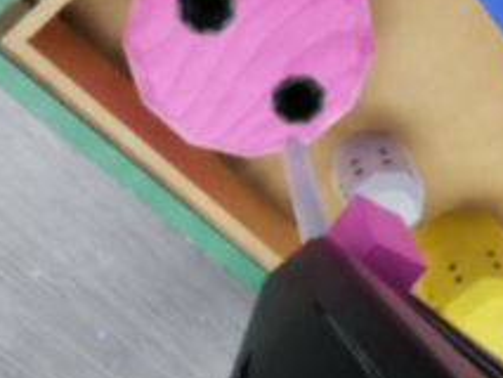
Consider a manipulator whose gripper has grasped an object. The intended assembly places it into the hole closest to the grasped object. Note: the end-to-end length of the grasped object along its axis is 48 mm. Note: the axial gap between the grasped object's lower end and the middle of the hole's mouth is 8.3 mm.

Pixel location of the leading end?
(290, 139)
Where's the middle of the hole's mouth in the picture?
(298, 100)
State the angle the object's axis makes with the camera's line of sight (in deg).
26 deg
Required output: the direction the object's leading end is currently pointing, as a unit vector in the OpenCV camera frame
[-0.19, -0.35, 0.92]
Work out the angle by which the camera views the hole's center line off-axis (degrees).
24 deg
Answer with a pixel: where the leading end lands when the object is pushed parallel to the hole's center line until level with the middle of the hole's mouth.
(286, 119)
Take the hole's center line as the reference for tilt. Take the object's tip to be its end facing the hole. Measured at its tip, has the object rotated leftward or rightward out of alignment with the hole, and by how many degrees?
Leftward, 2°
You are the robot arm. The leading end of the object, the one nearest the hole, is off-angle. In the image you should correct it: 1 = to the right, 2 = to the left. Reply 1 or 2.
1
